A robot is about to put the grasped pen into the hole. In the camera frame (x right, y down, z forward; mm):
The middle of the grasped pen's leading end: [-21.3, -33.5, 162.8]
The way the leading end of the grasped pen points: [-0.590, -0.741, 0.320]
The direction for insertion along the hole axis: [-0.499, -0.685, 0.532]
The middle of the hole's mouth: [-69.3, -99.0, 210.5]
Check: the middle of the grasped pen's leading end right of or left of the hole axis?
Right
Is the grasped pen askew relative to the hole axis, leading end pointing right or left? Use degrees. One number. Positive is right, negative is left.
-7
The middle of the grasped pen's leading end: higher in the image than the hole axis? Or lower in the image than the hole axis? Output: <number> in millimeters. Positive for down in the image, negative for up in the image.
2.5
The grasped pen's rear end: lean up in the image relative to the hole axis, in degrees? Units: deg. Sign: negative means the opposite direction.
-12
